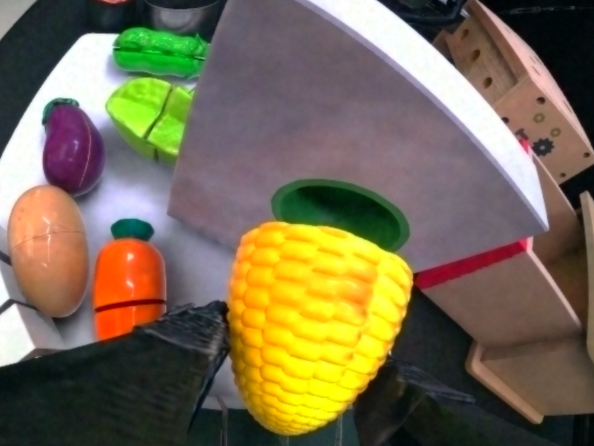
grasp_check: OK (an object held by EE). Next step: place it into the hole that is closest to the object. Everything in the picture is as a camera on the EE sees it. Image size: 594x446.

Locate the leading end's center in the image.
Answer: (325, 269)
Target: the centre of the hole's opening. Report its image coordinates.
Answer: (338, 224)
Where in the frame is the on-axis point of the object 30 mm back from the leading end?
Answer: (289, 396)
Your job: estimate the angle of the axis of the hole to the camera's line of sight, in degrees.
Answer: 59 degrees
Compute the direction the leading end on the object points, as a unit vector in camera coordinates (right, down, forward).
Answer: [0.25, -0.85, 0.46]
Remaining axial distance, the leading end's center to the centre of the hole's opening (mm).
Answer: 25.9 mm
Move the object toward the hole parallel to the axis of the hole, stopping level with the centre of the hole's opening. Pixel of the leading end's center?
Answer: (347, 184)
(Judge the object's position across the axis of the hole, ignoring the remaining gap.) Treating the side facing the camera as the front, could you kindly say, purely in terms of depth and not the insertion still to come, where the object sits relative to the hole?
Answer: In front of it
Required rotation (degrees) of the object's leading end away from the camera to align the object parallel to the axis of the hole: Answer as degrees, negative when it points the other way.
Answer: -1
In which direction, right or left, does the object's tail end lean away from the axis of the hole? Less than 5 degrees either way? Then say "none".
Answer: none
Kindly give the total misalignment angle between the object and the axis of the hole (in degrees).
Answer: 1 degree
